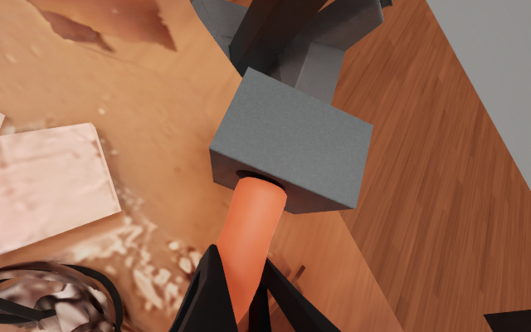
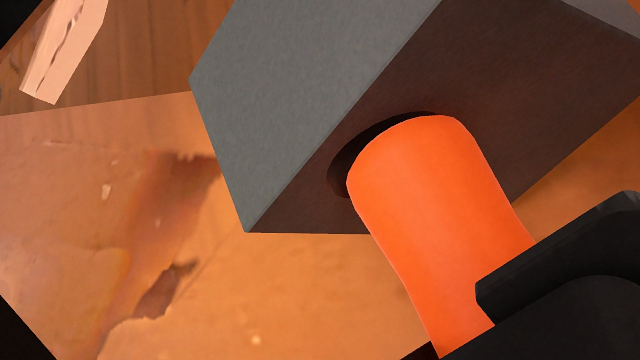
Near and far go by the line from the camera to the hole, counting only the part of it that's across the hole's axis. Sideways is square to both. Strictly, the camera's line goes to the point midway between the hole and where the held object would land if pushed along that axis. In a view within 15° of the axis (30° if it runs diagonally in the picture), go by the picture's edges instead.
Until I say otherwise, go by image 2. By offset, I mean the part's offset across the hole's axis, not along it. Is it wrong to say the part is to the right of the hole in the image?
No
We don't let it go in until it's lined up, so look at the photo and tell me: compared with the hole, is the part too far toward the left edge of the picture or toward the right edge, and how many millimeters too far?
Toward the right edge, 3.3 mm
